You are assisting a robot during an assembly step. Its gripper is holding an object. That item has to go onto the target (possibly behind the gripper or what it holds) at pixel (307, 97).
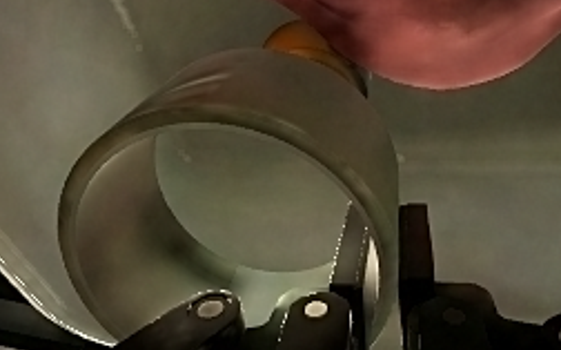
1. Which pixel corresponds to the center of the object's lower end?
(268, 178)
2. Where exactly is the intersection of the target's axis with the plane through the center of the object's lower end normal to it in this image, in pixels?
(284, 182)
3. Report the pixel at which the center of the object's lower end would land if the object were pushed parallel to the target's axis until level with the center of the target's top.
(294, 93)
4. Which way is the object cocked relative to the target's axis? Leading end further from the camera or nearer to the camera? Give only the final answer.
Further
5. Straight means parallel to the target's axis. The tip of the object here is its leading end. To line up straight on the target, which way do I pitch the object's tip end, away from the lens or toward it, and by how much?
Toward the lens, 15°
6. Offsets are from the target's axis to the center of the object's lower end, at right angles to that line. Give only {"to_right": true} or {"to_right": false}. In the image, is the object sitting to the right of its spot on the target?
{"to_right": false}
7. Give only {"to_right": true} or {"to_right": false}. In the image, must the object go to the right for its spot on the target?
{"to_right": true}
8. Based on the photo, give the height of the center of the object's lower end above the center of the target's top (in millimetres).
46.6 mm
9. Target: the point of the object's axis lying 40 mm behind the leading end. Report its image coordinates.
(233, 257)
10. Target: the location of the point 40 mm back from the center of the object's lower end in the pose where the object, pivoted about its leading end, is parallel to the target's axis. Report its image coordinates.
(235, 285)
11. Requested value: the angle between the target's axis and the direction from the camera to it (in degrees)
38°
